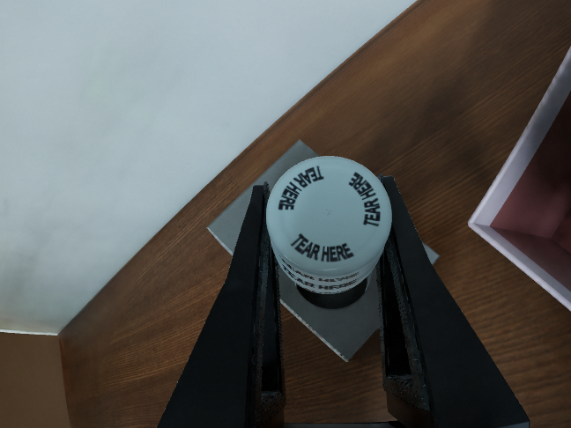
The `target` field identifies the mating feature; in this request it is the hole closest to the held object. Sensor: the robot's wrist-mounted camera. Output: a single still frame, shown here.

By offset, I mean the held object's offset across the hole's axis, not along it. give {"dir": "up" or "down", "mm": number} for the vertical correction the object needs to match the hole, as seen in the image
{"dir": "up", "mm": 3}
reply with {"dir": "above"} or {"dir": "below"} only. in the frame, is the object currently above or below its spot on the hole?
{"dir": "below"}
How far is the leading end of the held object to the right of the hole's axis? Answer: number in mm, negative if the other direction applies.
-2
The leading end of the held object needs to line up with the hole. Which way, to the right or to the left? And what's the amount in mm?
Right, 2 mm
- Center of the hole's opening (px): [332, 270]
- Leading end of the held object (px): [327, 244]
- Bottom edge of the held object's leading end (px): [327, 294]
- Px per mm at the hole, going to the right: 2.3
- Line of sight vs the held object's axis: 14 deg
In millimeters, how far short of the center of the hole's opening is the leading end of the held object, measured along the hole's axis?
Can't tell exactly from nearly end-on: probably 38 to 58 mm. A look from the side would help.
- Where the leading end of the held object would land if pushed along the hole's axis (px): [326, 276]
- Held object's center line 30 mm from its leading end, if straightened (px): [327, 212]
